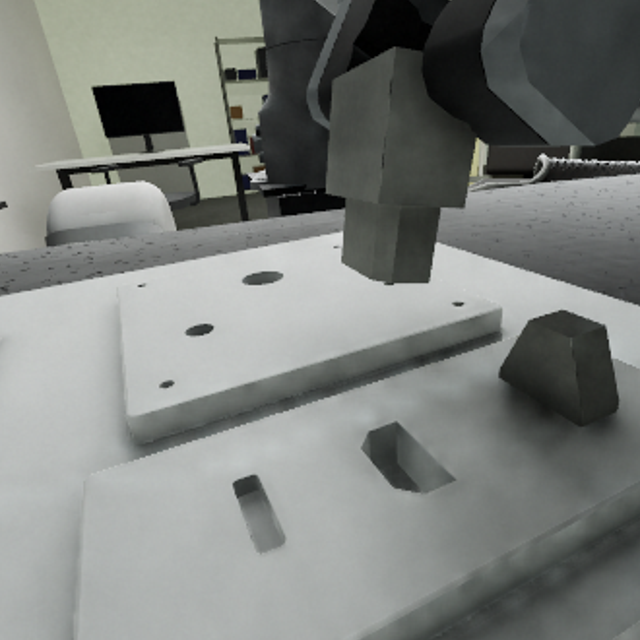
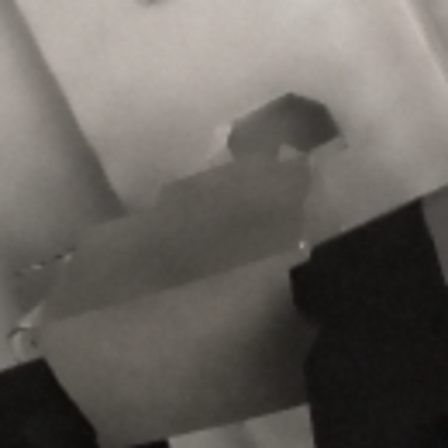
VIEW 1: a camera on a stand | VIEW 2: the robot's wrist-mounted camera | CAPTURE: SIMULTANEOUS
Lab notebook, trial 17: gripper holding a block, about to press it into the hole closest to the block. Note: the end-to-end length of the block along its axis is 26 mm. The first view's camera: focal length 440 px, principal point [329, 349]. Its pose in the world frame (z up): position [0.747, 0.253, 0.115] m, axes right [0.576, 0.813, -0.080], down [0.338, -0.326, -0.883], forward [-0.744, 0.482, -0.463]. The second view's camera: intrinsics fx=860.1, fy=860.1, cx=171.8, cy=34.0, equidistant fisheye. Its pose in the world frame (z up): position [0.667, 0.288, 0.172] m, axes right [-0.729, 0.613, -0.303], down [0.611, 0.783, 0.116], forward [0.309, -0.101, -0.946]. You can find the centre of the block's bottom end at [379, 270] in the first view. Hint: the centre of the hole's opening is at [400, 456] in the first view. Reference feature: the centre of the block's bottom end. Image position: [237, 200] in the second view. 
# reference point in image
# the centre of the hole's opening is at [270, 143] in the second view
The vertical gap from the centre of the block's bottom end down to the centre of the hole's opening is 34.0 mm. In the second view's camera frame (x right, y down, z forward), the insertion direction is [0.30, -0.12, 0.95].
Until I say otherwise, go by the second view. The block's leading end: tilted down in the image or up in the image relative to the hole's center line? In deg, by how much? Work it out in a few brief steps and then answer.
Leading end at [237, 200]
20 mm back along its center line: [206, 313]
If it were straight, that would be at [175, 278]
The difference has a component of 33.4 px down in the image
At about 11.89 px/mm, that's 33.4 / 11.89 = 2.8 mm
Its back end leans asin(2.8 / 20) = 8° that way, so its leading end points up in the image
So: 8° up
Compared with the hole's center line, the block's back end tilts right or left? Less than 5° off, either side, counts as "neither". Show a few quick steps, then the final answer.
Leading end at [237, 200]
20 mm back along its center line: [206, 313]
If it were straight, that would be at [175, 278]
The difference has a component of 31.1 px right
At about 12.81 px/mm, that's 31.1 / 12.81 = 2.4 mm
Its back end leans asin(2.4 / 20) = 7° that way, so its leading end points left
So: Right
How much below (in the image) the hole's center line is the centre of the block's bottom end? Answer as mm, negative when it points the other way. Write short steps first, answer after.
Leading end at [237, 200], hole at [270, 143]
Gap along the axis ≈ 34.0 mm
Pushed straight in, it lands at [296, 124]
Its miss has a component of 20.4 px up in the image
Scale that way ≈ 7.21 px/mm
Offset = 20.4 / 7.21 = 2.8 mm
So: -2.8
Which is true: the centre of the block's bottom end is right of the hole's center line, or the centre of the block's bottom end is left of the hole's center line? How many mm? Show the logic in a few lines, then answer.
Leading end at [237, 200], hole at [270, 143]
Gap along the axis ≈ 34.0 mm
Pushed straight in, it lands at [296, 124]
Its miss has a component of 25.6 px right
Scale that way ≈ 7.3 px/mm
Offset = 25.6 / 7.3 = 3.5 mm
So: 3.5 mm right
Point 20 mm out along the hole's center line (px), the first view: [399, 360]
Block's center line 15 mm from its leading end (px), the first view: [391, 165]
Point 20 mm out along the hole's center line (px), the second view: [235, 184]
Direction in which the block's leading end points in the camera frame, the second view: [0.18, -0.26, 0.95]
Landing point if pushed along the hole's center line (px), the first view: [384, 444]
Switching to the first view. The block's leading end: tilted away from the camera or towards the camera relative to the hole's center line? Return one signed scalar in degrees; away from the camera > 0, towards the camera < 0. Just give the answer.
-7
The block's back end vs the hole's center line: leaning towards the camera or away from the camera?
Away
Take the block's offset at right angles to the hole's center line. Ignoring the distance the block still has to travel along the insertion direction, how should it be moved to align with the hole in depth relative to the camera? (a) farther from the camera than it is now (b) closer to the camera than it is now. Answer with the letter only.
b
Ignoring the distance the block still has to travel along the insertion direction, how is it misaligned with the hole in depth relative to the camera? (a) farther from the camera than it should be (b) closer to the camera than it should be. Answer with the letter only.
a
